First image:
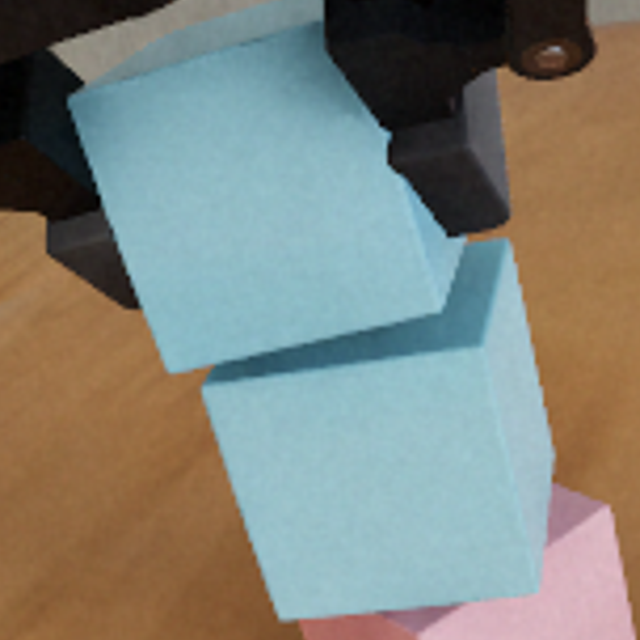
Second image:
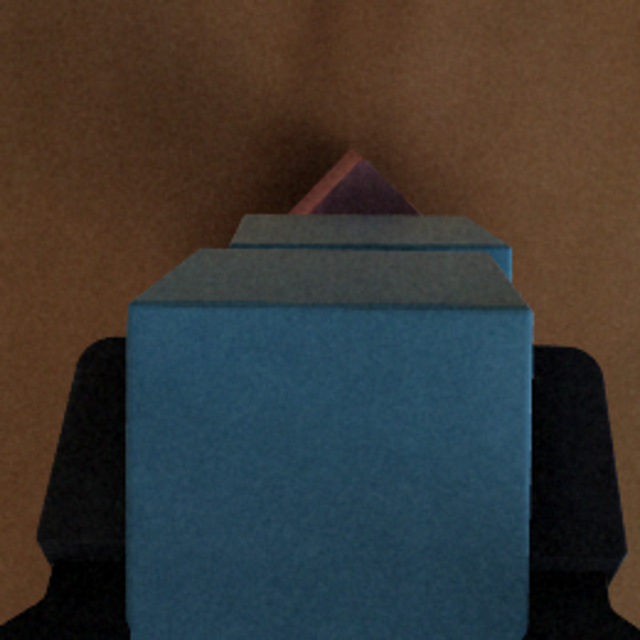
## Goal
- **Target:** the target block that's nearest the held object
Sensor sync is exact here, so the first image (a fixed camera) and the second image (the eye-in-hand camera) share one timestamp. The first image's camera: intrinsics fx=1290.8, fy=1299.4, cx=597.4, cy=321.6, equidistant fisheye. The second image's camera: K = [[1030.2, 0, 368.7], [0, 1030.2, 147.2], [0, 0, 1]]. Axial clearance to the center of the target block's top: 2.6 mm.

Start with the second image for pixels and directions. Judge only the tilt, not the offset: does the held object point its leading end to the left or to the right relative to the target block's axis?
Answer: Right
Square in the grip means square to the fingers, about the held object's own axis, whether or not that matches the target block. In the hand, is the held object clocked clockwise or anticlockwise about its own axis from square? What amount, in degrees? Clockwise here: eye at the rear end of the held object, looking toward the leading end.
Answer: 0.6° anticlockwise
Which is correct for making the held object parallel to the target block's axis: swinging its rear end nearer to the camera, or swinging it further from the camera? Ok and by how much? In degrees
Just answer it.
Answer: 1.0° further
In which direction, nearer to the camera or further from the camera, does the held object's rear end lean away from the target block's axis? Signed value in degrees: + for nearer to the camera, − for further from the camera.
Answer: 1.0
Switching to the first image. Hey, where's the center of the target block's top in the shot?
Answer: [363, 304]
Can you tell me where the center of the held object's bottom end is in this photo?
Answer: [331, 287]
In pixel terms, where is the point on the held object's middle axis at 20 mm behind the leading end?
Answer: [273, 114]
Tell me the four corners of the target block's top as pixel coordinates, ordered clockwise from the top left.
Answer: [268, 273], [510, 234], [485, 345], [196, 386]
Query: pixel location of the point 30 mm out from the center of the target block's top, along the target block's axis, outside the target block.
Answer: [299, 36]
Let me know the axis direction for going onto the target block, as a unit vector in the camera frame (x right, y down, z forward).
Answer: [0.16, 0.90, 0.40]
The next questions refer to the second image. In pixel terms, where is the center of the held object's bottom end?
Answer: [342, 394]
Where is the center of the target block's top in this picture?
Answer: [370, 385]
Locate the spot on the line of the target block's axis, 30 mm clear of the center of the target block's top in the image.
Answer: [397, 491]
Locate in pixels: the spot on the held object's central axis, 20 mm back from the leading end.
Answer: [333, 459]
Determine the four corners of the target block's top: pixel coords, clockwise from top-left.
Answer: [226, 242], [514, 243], [509, 525], [224, 529]
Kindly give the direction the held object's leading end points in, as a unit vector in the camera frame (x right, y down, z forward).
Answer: [0.01, -0.04, 1.00]
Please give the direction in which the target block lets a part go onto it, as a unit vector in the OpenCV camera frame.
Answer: [-0.07, -0.04, 1.00]
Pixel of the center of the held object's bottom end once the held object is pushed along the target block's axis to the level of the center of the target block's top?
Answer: [341, 387]
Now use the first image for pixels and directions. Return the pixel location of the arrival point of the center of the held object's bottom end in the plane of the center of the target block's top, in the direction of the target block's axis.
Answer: [337, 309]
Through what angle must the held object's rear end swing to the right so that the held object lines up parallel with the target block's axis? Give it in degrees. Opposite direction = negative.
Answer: 4.4
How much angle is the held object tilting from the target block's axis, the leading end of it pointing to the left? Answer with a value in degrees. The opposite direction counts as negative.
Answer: -4.4
